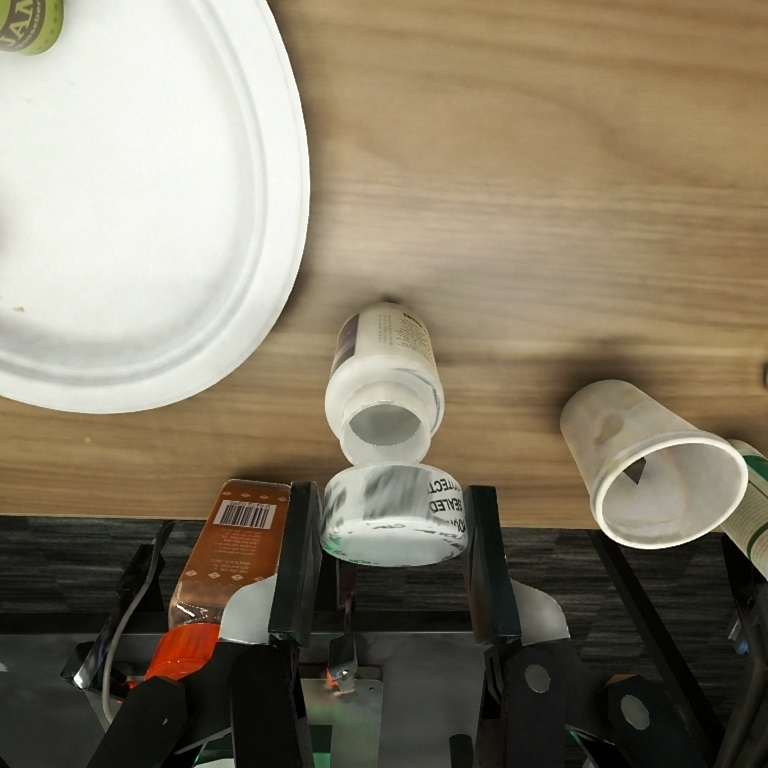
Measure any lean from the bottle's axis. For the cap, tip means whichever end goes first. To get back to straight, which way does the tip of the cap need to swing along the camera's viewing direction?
Away from the camera

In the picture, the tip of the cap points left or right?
right

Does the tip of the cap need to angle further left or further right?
Further left

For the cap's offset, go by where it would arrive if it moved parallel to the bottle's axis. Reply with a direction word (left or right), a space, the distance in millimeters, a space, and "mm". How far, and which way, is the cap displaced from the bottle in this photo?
right 2 mm

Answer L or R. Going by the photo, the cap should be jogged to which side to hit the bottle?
L

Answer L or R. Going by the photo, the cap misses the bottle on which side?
R
